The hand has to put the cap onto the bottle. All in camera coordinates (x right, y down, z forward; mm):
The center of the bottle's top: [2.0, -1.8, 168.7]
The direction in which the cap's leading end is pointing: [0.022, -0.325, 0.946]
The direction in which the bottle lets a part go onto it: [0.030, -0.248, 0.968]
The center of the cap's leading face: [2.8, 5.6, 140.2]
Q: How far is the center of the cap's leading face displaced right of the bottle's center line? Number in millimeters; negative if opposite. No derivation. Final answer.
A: 2

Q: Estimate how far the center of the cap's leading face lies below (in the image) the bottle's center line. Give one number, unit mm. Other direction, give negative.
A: 0

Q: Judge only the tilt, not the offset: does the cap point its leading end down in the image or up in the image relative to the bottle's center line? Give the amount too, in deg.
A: up, 5 degrees

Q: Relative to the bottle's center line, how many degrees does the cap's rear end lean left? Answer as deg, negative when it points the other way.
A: 0
